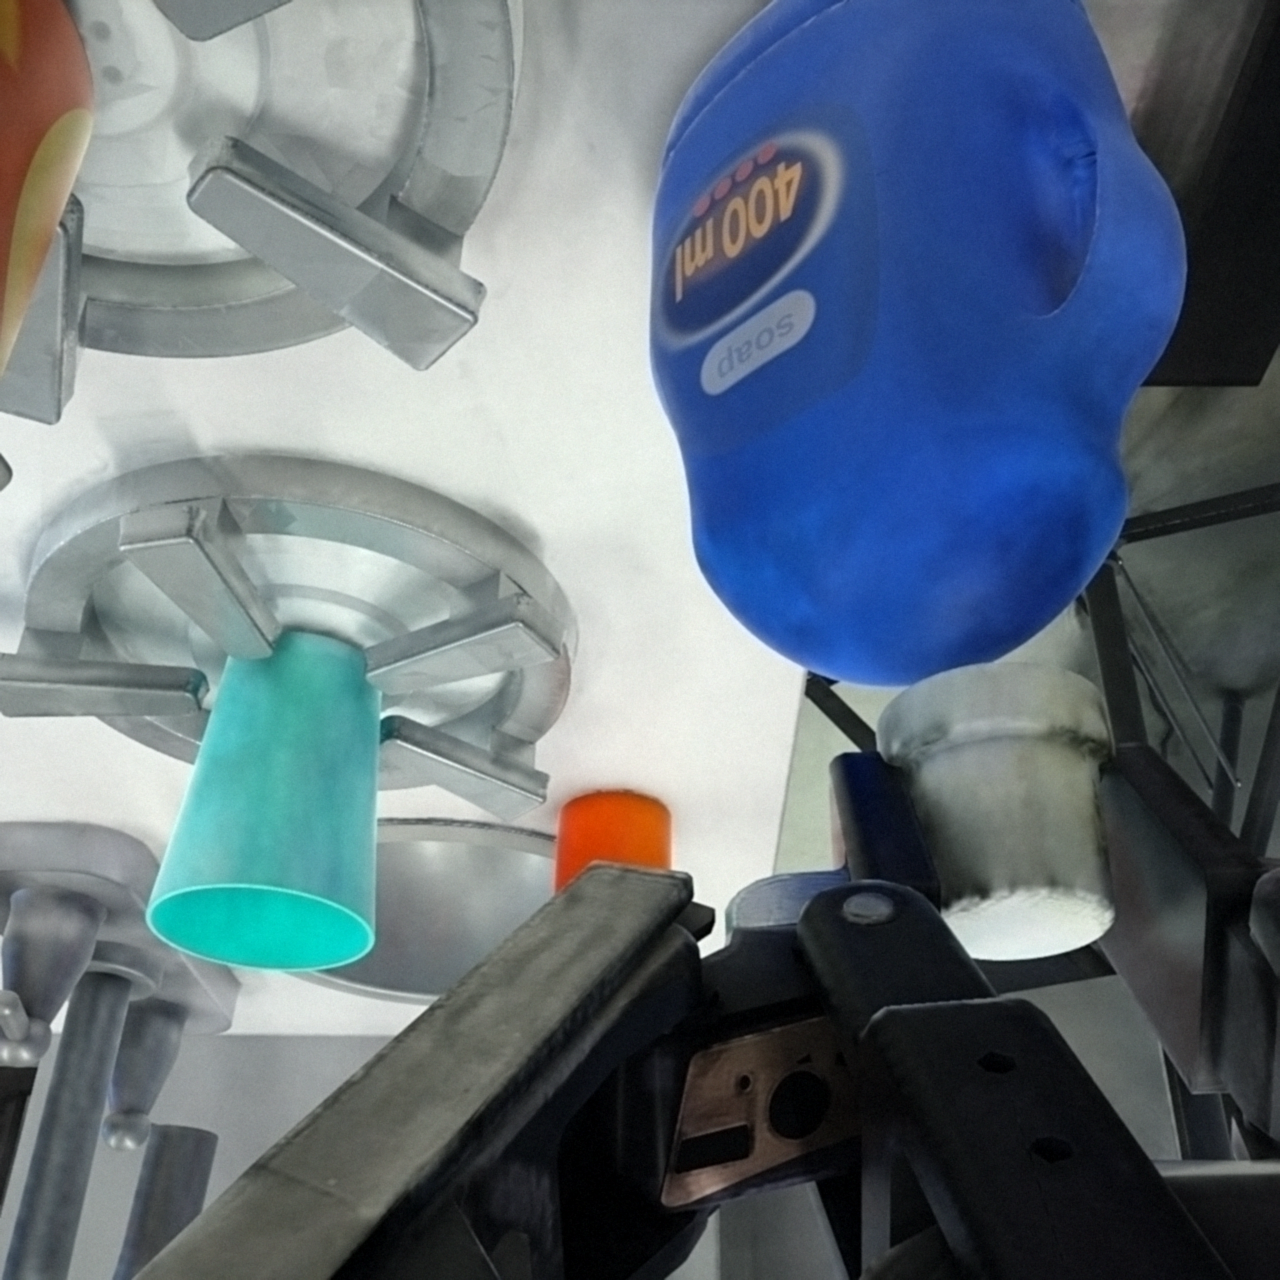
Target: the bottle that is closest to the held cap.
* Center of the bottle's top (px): (934, 653)
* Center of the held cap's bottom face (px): (989, 719)
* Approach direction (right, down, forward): [0.01, -0.83, 0.56]
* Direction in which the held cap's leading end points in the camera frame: [0.01, -0.84, 0.55]
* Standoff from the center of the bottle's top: 0.98 cm
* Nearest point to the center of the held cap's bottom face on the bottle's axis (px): (943, 725)
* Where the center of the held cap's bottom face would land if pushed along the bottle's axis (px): (979, 647)
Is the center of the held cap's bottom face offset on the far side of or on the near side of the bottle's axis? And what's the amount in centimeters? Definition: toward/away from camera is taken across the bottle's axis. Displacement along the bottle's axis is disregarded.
Near side, 0.01 cm
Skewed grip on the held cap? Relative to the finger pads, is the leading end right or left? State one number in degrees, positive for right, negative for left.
1
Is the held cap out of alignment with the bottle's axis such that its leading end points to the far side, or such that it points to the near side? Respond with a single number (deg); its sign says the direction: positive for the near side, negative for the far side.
1
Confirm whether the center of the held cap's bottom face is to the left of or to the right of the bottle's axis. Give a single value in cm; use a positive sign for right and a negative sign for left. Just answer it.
0.51
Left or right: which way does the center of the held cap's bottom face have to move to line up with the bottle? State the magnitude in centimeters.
Left, 0.51 cm
